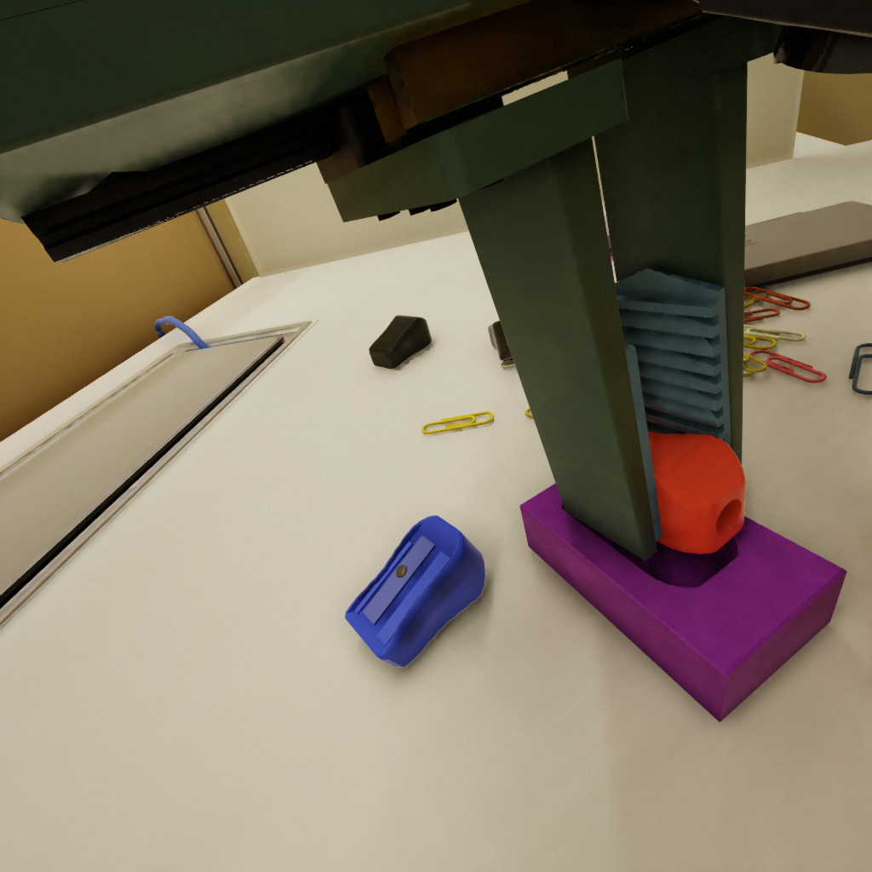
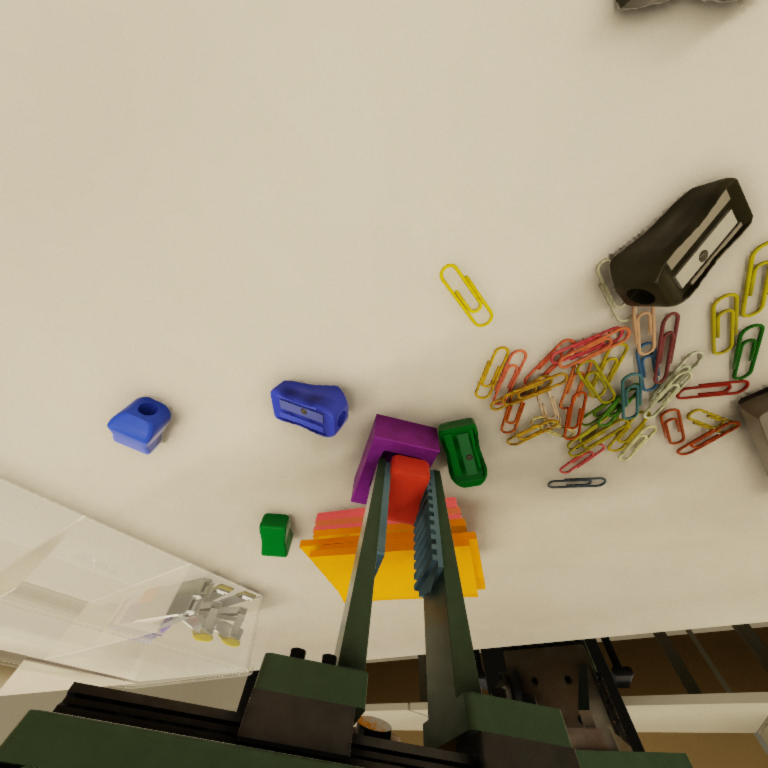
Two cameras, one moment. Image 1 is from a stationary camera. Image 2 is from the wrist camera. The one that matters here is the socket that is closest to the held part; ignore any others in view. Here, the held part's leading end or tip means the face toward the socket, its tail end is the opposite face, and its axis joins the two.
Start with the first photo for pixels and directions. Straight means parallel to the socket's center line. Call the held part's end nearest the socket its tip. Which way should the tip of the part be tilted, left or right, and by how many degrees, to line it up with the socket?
Left, 4 degrees
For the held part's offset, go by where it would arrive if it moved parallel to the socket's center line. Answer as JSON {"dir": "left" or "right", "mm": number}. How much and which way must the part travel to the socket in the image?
{"dir": "left", "mm": 2.2}
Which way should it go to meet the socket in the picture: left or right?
Left
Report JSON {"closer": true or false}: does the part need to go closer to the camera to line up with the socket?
{"closer": true}
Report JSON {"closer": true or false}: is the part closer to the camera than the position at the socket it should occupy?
{"closer": false}
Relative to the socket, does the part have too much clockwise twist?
No.
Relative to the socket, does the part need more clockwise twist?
Yes.
